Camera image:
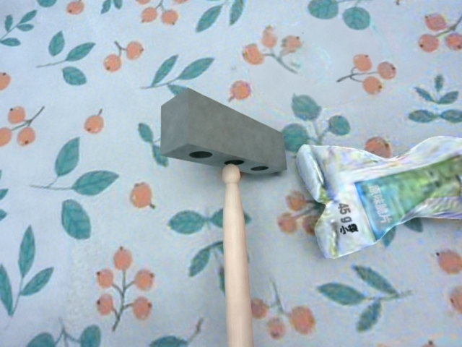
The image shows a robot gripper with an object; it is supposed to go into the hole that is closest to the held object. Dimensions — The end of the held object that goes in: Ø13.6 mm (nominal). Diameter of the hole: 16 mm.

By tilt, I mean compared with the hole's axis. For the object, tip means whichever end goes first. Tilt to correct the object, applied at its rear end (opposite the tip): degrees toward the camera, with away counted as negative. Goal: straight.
-5°
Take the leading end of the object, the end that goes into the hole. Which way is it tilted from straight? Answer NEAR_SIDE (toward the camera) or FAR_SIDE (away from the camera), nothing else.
FAR_SIDE
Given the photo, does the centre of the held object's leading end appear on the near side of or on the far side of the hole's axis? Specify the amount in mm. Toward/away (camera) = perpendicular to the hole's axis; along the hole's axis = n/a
Can't tell exactly from this view: probably between 17.0 mm to the near side and 3.0 mm to the near side. I'd look again from closer, or from another side.
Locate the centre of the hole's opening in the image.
[234, 162]
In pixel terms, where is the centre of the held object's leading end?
[230, 164]
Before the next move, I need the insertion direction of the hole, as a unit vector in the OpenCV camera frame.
[-0.05, -0.98, 0.21]
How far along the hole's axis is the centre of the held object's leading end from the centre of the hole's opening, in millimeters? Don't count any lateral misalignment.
2.8 mm
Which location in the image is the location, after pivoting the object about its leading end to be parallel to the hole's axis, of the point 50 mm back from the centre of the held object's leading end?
[234, 232]
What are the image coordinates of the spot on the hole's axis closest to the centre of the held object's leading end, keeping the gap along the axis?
[234, 166]
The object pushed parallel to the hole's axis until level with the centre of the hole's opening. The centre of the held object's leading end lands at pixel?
[230, 160]
